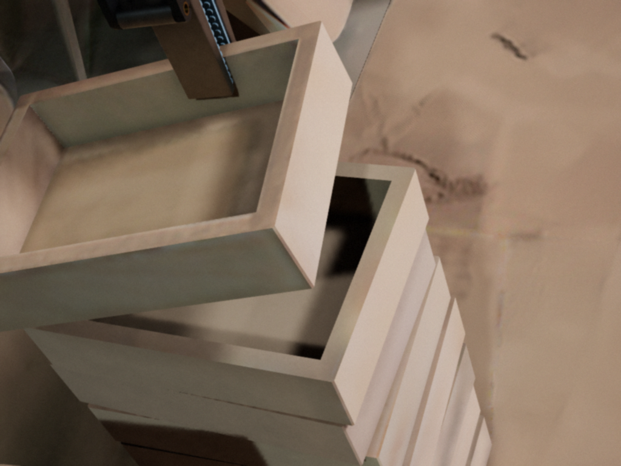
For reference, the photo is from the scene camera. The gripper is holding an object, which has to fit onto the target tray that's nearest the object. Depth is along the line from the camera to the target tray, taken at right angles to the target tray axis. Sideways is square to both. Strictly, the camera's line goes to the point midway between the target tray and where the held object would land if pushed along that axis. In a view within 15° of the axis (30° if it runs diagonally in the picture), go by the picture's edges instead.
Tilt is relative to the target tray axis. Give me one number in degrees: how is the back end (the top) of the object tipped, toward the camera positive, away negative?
-5°

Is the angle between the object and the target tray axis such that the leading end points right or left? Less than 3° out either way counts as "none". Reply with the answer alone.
right

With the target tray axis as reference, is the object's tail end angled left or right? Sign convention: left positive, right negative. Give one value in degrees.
6

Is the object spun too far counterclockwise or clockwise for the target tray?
Counterclockwise

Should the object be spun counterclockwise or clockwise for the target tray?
Clockwise

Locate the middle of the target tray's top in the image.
(217, 247)

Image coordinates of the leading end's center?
(169, 207)

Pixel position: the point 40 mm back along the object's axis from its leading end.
(127, 151)

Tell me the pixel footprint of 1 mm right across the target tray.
1.9

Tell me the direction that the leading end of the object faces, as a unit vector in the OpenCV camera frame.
[0.39, 0.63, 0.67]

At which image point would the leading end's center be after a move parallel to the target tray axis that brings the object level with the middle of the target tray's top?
(195, 255)
